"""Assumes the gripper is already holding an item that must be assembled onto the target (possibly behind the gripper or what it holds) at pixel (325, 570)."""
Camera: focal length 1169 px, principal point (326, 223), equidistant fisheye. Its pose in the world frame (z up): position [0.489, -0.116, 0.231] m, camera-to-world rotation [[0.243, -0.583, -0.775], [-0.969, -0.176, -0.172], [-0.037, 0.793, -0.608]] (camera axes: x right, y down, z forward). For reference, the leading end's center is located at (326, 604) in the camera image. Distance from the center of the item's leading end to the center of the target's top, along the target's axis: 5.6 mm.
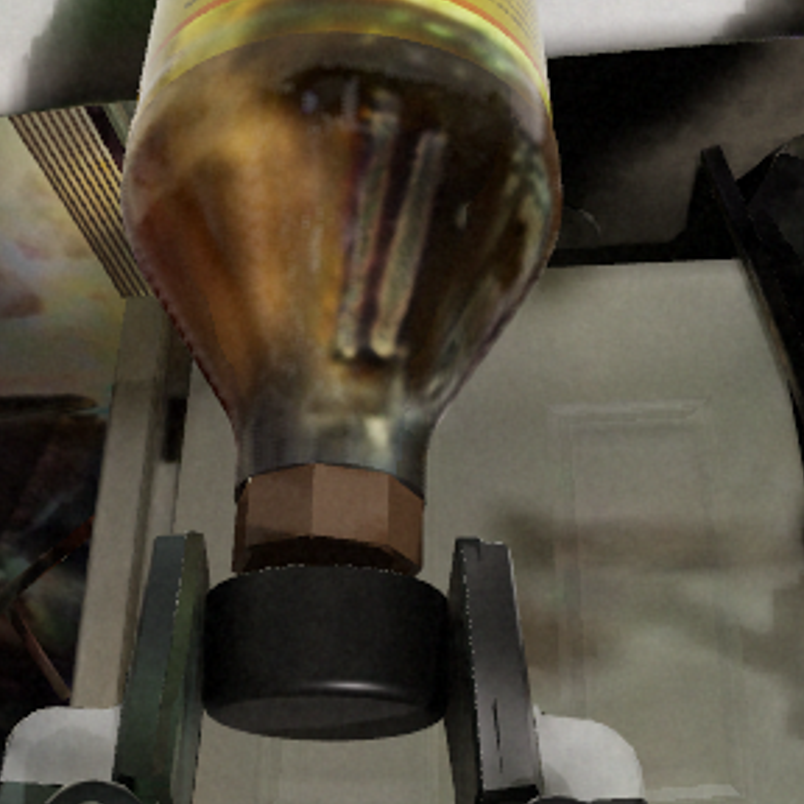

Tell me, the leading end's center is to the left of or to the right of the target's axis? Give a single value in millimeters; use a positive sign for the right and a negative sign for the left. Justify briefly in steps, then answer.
Leading end at (326, 604), target at (325, 570)
Gap along the axis ≈ 5.6 mm
Pushed straight on, it lands at (328, 564)
Its miss has a component of 2.0 px to the right
Scale that way ≈ 7.64 px/mm
Offset = 2.0 / 7.64 = 0.3 mm
Answer: 0.3
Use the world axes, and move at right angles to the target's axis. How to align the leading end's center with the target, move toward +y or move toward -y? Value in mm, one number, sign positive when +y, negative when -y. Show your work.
Move to the right ≈ -0.3 mm, along [0.23, -0.97, 0.00]
Move further from the camera ≈ 2.6 mm, along [-0.97, -0.23, 0.00]
y: -0.3 × -0.97 + 2.6 × -0.23 = -0.3 mm
Answer: -0.3
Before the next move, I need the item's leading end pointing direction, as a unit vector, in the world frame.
[0.01, 0.02, -1.00]
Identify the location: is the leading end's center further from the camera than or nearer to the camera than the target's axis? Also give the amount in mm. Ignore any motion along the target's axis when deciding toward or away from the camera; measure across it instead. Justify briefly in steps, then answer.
Leading end at (326, 604), target at (325, 570)
Gap along the axis ≈ 5.6 mm
Pushed straight on, it lands at (328, 564)
Its miss has a component of 6.8 px nearer to the camera
Scale that way ≈ 2.65 px/mm
Offset = 6.8 / 2.65 = 2.6 mm
Answer: 2.6 mm nearer
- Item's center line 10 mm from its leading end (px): (325, 678)
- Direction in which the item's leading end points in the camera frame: [0.02, -0.80, 0.60]
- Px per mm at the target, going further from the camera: 2.6
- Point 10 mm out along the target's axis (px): (323, 642)
